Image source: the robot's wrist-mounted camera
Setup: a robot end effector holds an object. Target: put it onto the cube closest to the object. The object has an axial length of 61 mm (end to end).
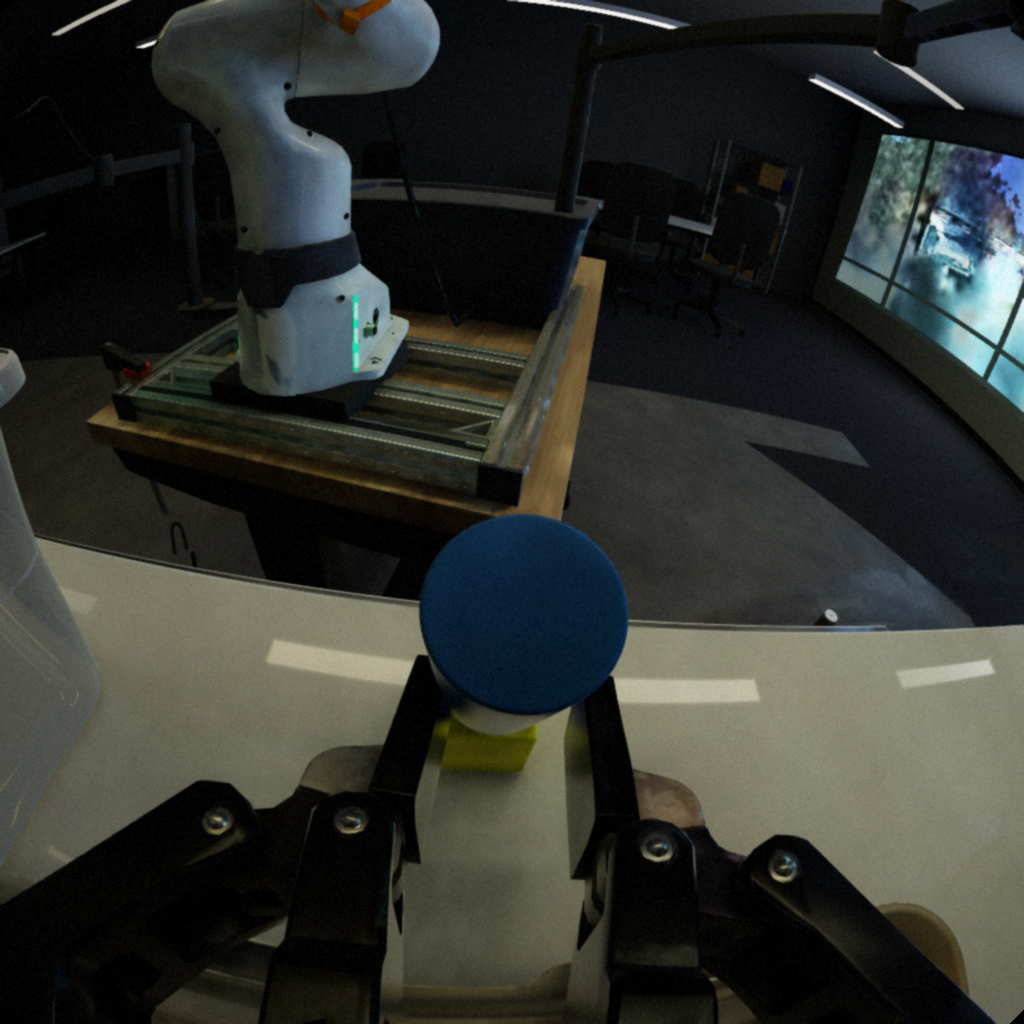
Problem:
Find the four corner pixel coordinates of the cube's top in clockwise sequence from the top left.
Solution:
(432, 642), (532, 647), (539, 739), (425, 736)
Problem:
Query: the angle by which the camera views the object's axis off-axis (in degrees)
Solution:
10 deg
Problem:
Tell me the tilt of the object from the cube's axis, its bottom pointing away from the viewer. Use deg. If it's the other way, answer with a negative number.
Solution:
20
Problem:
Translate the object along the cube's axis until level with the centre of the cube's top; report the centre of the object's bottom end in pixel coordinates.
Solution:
(495, 687)
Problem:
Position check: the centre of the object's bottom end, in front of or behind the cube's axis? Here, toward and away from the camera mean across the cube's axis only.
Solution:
behind
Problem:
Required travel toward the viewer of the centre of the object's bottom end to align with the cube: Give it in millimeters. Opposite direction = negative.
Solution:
1.4
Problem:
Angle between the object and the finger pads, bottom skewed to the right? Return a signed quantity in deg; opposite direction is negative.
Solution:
-3
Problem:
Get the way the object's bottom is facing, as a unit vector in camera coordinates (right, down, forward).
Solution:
[-0.10, 0.47, 0.88]
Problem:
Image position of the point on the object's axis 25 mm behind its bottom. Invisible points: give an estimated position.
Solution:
(507, 659)
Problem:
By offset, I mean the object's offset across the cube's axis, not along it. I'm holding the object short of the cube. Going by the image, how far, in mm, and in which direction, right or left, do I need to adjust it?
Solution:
3.3 mm, left
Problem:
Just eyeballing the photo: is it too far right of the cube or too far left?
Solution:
It's too far right.
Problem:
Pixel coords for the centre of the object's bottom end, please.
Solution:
(497, 677)
